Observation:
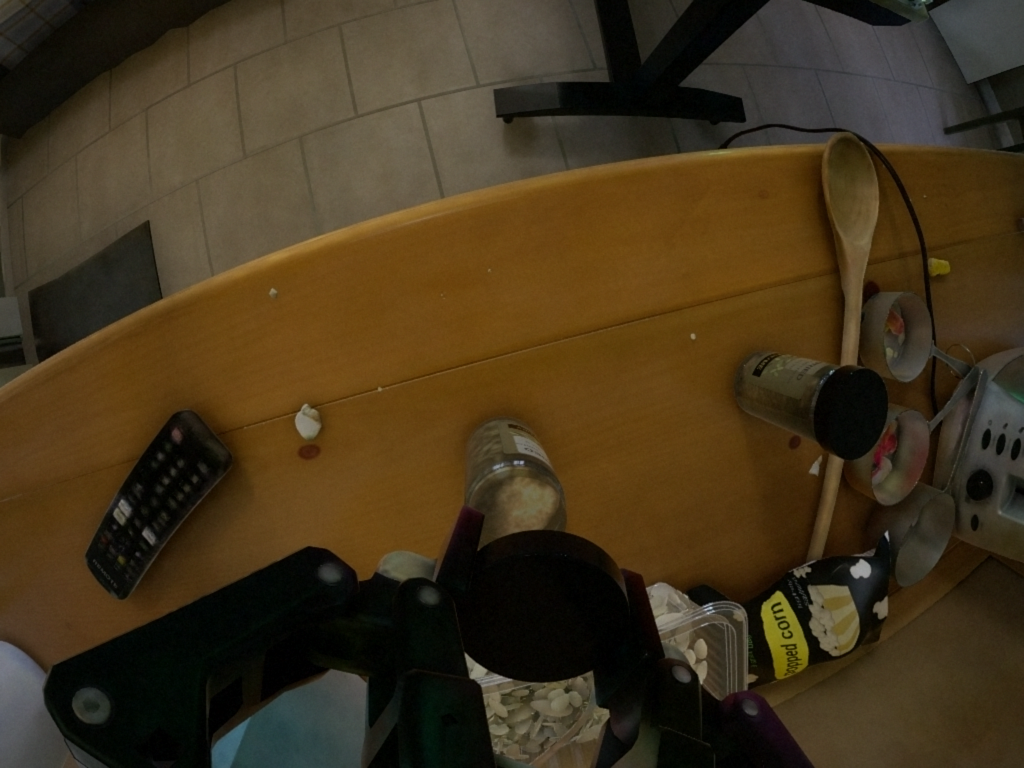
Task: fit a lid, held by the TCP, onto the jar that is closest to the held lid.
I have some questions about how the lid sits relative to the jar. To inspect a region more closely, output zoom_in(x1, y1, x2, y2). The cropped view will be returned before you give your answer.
zoom_in(400, 378, 790, 768)
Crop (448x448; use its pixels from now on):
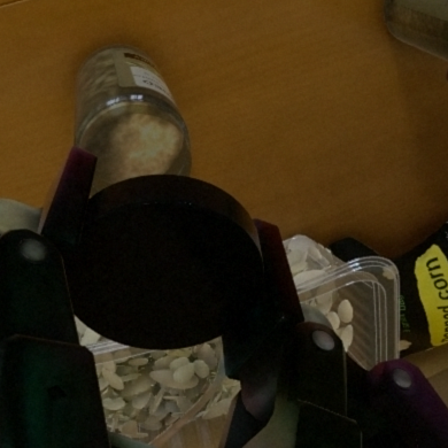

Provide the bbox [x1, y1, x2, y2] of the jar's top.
[79, 114, 191, 214]

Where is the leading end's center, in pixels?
(161, 254)

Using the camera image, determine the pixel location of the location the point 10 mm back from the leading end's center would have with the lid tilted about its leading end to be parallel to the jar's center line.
(168, 281)

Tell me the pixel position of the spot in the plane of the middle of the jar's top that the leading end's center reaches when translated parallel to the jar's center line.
(136, 154)

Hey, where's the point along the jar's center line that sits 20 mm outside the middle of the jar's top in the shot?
(143, 197)

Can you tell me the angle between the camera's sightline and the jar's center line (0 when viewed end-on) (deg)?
27

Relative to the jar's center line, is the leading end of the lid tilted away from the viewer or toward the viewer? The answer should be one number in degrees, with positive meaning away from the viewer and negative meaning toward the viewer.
-1

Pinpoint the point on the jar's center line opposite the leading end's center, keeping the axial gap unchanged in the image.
(160, 269)

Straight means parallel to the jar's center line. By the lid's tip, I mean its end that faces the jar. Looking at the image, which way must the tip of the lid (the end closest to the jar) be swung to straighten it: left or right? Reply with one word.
left

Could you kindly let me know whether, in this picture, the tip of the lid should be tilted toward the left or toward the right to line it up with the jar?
The tip should be tilted toward the left.

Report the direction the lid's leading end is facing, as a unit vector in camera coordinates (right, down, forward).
[0.07, -0.22, 0.97]

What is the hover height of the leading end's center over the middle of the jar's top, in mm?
53.8

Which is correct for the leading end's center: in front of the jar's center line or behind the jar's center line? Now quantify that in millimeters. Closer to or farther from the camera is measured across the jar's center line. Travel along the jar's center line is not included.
4.2 mm in front

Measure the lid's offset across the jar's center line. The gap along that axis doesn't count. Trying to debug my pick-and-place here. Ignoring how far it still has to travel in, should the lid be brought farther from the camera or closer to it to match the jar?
Farther

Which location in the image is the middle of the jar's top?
(136, 166)
